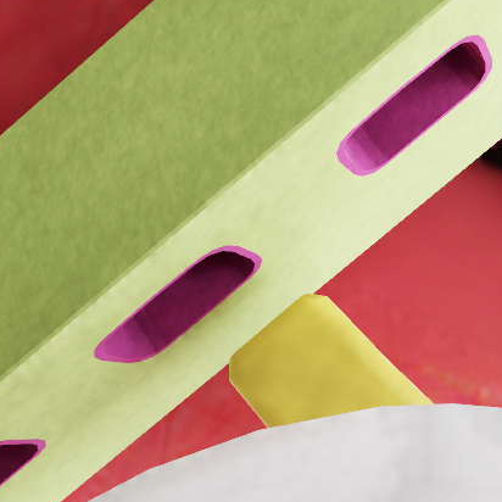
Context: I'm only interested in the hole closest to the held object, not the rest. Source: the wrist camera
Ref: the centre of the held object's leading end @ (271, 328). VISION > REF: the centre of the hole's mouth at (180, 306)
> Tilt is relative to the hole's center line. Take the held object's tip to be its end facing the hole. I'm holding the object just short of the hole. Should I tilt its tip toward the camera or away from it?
Away from the camera.
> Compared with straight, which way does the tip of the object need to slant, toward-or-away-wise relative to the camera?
Away from the camera
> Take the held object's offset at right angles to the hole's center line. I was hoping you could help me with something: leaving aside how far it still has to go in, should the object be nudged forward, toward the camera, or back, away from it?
forward
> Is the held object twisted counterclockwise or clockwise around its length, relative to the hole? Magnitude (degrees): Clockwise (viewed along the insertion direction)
13° clockwise
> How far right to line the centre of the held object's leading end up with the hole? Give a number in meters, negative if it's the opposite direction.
-0.0129
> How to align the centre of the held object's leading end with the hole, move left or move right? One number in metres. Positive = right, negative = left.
-0.0129
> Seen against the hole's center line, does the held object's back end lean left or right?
right
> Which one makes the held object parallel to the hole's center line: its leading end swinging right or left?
right
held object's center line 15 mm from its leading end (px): (316, 379)
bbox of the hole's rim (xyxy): [102, 251, 254, 358]
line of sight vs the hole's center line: 65°
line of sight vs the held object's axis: 77°
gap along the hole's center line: 0.0121 m
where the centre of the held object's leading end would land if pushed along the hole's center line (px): (241, 285)
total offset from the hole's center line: 0.0150 m
